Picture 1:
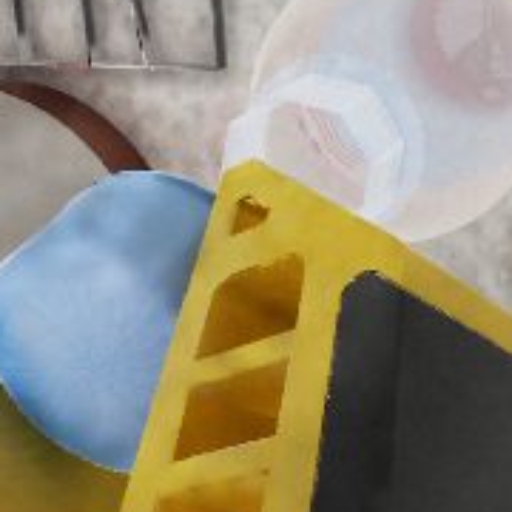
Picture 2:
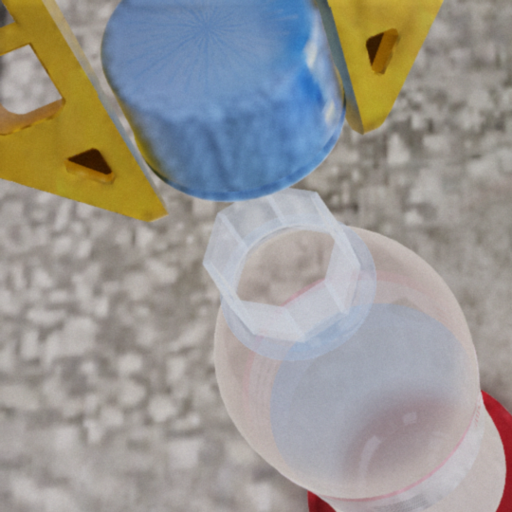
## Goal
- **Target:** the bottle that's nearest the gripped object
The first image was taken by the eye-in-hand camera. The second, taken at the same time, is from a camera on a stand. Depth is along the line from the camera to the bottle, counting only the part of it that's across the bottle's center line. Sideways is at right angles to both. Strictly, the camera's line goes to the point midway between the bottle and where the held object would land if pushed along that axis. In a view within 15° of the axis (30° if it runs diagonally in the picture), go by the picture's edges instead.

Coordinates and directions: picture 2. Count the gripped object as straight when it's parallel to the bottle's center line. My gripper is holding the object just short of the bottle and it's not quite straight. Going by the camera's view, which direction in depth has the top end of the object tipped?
Away from the camera
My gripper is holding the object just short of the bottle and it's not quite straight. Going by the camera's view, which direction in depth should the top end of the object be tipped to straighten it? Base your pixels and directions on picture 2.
Toward the camera
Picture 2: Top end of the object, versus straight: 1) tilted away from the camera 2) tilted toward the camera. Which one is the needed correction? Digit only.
2
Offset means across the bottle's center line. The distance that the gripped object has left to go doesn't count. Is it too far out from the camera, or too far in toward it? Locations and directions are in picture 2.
Too far out from the camera, 2.5 mm.
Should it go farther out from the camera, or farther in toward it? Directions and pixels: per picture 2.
Farther in toward the camera, 2.5 mm.
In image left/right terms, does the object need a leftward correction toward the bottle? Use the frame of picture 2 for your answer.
Yes
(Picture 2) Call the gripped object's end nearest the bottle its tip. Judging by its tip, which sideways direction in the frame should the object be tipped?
Right
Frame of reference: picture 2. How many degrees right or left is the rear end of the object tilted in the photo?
6° right.
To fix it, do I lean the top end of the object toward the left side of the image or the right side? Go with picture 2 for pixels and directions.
Left side
